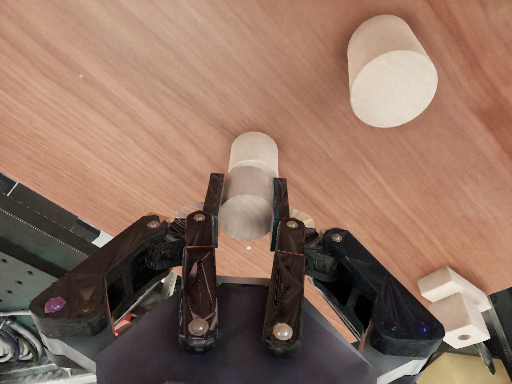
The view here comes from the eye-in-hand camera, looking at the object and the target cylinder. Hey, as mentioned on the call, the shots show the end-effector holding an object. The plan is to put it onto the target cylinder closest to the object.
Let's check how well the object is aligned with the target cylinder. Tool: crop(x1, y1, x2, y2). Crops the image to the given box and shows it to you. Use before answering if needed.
crop(180, 130, 310, 260)
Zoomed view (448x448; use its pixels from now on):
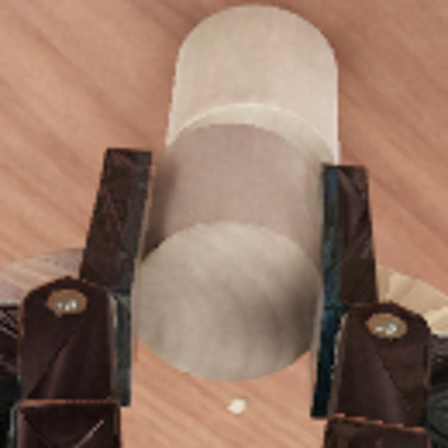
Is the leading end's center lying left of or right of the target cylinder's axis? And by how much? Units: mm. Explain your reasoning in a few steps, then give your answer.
Leading end at (232, 198), target cylinder at (250, 176)
Gap along the axis ≈ 2.8 mm
Pushed straight on, it lands at (233, 187)
Its miss has a component of 17.0 px left
Scale that way ≈ 6.08 px/mm
Offset = 17.0 / 6.08 = 2.8 mm
=> 2.8 mm left
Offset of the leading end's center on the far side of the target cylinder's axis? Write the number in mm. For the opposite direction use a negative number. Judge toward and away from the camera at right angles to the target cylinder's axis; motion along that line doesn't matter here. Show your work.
Leading end at (232, 198), target cylinder at (250, 176)
Gap along the axis ≈ 2.8 mm
Pushed straight on, it lands at (233, 187)
Its miss has a component of 12.1 px away from the camera
Scale that way ≈ 4.63 px/mm
Offset = 12.1 / 4.63 = 2.6 mm
=> 2.6
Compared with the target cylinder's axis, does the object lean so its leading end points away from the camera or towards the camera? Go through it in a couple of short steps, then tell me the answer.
If it were straight, the object would be seen about 41° from end-on
It's seen about 32° from end-on
Its tail end leans 41 - 32 = 9° towards the camera, so its leading end points away from the camera
=> Away
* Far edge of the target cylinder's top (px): (246, 241)
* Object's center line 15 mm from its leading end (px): (229, 249)
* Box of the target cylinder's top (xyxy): [162, 105, 338, 240]
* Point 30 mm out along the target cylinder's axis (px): (243, 308)
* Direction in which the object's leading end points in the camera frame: [0.01, -0.53, 0.85]
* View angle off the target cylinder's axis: 40 degrees
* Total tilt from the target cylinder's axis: 10 degrees
